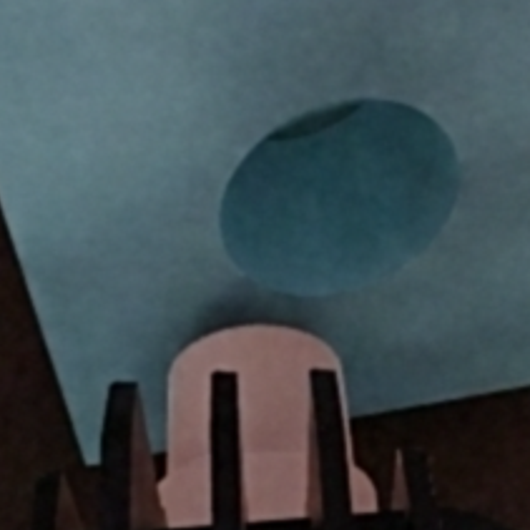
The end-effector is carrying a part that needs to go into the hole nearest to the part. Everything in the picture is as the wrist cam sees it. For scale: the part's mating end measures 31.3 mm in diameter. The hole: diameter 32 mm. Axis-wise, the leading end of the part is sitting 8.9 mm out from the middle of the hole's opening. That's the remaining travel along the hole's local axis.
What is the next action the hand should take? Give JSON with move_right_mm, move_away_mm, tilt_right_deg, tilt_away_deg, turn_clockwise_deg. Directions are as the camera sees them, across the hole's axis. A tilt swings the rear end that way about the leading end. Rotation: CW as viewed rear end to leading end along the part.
{"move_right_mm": 16.6, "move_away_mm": -16.5, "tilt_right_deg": 9, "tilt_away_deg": -6, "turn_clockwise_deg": 0}
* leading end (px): [254, 371]
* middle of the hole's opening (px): [339, 206]
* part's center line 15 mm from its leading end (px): [259, 466]
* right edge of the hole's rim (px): [460, 170]
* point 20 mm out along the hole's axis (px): [372, 323]
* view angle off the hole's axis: 45 degrees
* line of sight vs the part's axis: 58 degrees
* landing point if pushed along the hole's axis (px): [244, 324]
